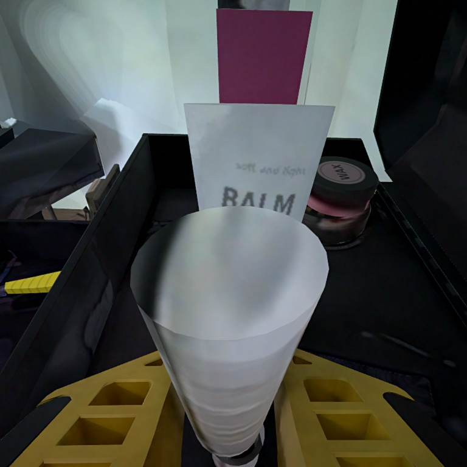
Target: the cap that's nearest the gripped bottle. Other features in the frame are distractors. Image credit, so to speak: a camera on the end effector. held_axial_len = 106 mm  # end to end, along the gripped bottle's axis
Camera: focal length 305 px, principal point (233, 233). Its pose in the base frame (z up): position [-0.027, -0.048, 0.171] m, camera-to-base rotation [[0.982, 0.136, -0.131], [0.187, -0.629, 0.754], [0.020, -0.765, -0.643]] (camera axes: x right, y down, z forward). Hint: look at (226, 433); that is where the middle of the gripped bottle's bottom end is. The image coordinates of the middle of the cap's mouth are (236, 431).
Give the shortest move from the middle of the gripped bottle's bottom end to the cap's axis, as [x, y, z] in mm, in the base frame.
[3.6, 2.4, 0.0]
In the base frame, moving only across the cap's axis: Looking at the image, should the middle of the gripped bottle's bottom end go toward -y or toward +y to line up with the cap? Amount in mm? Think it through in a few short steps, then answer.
Move to the right ≈ 3.9 mm, along [0.99, 0.14, 0.00]
Move further from the camera ≈ 1.9 mm, along [-0.14, 0.99, 0.00]
y: 3.9 × 0.14 + 1.9 × 0.99 = 2.4 mm
=> 2.4 mm +y
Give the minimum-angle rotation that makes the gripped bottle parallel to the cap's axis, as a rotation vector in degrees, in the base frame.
[-3, -1, 0]
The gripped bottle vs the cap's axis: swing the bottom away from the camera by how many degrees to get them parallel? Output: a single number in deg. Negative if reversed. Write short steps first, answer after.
If it were straight, the gripped bottle would be seen about 17° from end-on
It's seen about 13° from end-on
Its rear end leans 17 - 13 = 4° nearer to the camera, so its bottom points further from the camera
=> -4
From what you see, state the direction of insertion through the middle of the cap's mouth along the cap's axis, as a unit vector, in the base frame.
[0.00, 0.00, -1.00]
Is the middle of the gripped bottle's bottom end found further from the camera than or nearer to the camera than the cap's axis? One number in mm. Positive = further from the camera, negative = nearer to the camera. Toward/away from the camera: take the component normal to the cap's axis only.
-1.9
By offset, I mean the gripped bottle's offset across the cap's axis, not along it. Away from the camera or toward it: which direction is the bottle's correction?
Away from the camera.
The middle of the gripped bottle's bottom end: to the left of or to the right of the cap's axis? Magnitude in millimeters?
3.9 mm left
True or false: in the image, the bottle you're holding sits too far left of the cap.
True
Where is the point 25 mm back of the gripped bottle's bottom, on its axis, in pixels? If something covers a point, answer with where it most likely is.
(227, 414)
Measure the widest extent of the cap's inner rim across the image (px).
52
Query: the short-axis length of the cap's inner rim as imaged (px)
45
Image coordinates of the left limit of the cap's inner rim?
(213, 430)
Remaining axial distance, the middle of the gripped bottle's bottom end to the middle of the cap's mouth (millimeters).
3.0 mm
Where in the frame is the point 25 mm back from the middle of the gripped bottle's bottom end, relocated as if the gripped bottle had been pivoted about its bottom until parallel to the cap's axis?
(226, 409)
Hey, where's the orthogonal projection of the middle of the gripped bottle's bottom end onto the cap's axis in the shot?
(236, 428)
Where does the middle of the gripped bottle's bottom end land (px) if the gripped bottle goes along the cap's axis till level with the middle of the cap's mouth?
(226, 436)
